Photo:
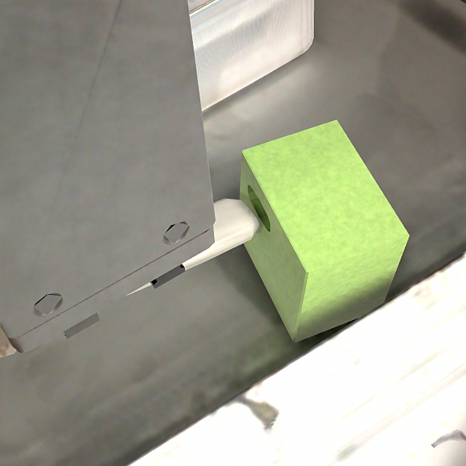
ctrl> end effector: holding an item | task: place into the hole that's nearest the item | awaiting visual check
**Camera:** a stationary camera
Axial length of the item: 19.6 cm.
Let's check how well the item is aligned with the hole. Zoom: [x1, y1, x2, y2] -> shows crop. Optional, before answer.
[180, 150, 300, 270]
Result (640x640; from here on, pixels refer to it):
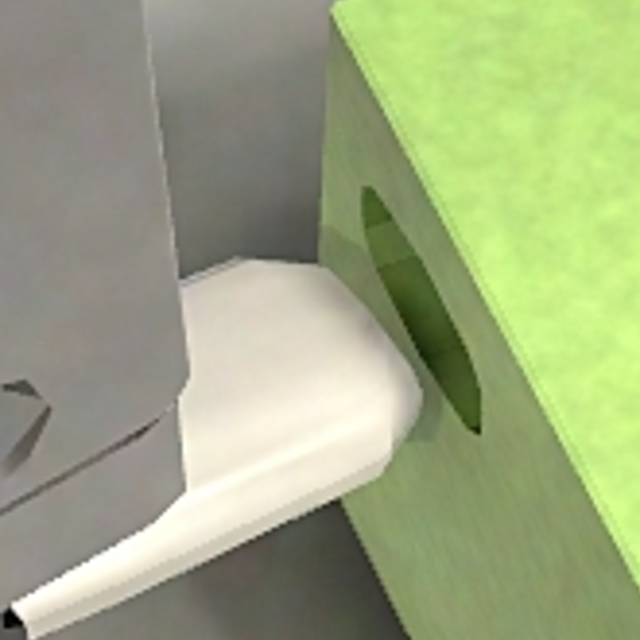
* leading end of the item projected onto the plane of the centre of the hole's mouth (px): (418, 321)

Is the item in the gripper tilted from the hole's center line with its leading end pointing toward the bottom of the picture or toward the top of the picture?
up

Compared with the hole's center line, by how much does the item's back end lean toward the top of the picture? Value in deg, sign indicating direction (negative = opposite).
-4
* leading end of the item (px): (379, 334)
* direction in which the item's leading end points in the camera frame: [0.85, -0.37, 0.37]

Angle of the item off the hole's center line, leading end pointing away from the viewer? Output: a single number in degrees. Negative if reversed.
9

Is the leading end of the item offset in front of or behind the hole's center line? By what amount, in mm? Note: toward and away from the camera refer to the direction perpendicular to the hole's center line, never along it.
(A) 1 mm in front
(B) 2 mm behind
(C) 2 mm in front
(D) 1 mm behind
B

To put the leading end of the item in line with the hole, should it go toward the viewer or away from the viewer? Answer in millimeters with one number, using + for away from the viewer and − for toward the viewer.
-2
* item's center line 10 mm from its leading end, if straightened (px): (249, 379)
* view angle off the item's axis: 66 deg
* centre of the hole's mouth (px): (420, 308)
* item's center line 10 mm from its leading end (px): (259, 386)

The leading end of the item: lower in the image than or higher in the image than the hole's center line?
lower

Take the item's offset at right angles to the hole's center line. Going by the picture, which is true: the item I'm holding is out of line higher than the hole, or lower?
lower
